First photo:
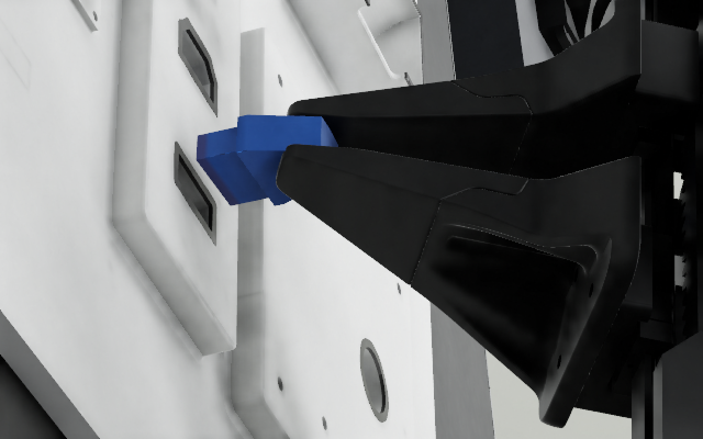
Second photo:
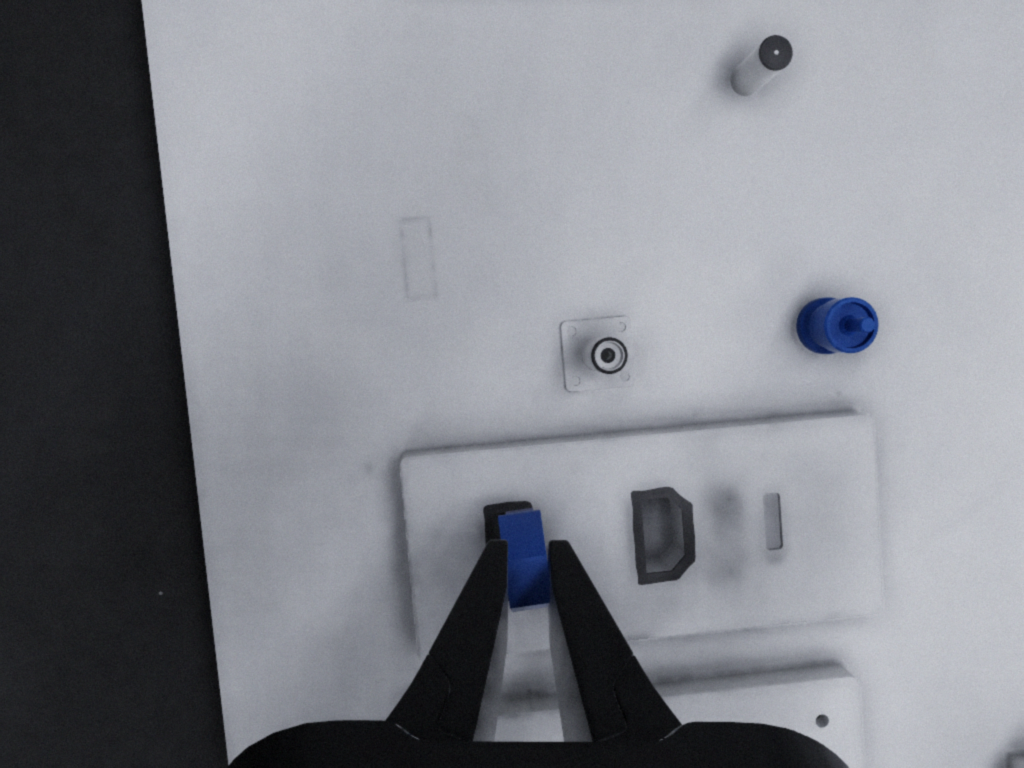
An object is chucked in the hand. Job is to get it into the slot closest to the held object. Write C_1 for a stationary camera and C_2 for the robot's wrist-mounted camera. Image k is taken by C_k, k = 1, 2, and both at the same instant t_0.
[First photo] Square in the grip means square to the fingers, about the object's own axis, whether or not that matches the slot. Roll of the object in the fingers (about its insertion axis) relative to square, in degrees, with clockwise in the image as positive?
-9°
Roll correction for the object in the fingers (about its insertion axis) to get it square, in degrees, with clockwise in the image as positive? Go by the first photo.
9°
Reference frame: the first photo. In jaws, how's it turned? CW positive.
-9°
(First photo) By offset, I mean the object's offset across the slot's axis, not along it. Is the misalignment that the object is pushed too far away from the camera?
Yes
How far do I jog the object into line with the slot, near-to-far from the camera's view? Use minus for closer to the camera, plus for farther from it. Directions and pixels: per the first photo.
-1 mm
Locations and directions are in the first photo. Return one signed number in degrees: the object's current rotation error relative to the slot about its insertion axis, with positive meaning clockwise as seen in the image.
-4
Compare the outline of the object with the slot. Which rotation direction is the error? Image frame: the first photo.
Counterclockwise
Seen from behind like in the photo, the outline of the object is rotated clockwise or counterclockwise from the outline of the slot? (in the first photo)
counterclockwise
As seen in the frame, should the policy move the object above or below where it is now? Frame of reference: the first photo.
Below
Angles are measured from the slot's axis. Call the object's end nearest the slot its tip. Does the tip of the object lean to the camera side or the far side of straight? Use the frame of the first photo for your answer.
It leans to the far side, by 3°.
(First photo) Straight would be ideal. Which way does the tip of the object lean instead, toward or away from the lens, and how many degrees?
Away from the lens, 3°
